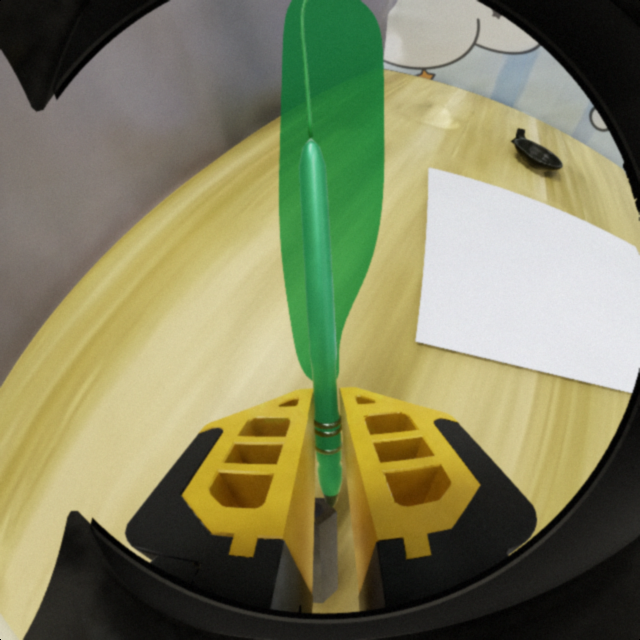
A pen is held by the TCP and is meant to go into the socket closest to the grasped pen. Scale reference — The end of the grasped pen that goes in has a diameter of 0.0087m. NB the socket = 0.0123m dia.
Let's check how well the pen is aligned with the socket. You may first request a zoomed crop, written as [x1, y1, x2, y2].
[280, 420, 400, 540]
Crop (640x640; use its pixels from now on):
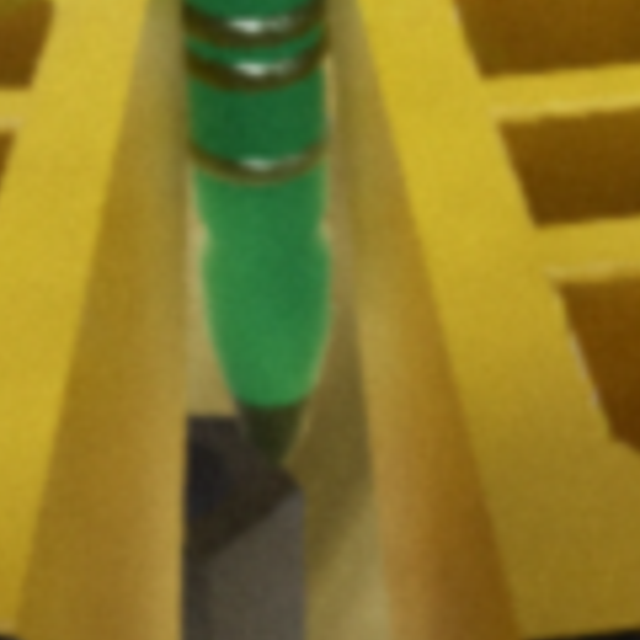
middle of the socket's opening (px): (149, 480)
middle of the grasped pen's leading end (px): (276, 460)
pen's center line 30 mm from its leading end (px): (257, 134)
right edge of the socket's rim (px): (234, 477)
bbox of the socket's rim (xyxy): [66, 436, 233, 527]
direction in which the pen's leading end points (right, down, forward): [0.06, 0.98, 0.21]
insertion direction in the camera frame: [0.03, 1.00, 0.01]
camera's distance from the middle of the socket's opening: 12.9 cm
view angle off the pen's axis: 44°
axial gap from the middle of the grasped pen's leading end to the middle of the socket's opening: 3.2 mm
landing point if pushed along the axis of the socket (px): (276, 495)
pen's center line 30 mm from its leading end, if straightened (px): (268, 90)
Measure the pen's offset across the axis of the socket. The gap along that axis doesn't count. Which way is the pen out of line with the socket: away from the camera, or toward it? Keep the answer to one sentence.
It is out of line toward the camera.
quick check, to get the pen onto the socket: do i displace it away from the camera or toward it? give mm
away from the camera, 2.6 mm
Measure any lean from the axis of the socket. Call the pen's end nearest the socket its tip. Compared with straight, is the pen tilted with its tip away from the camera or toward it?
It's tilted with its tip away from the camera.
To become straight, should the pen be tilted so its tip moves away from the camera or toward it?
It should be tilted so its tip moves toward the camera.
